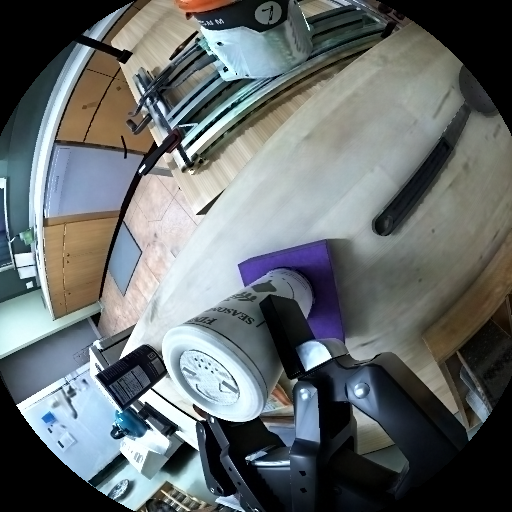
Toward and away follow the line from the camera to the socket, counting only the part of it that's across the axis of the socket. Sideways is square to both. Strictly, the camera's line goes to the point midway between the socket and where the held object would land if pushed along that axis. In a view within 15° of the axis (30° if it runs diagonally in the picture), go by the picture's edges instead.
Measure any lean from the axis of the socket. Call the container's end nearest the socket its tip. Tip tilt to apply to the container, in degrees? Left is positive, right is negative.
+3.9°
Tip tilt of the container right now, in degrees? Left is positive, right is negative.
-3.9°
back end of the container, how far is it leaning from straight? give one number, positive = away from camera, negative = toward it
-2.2°
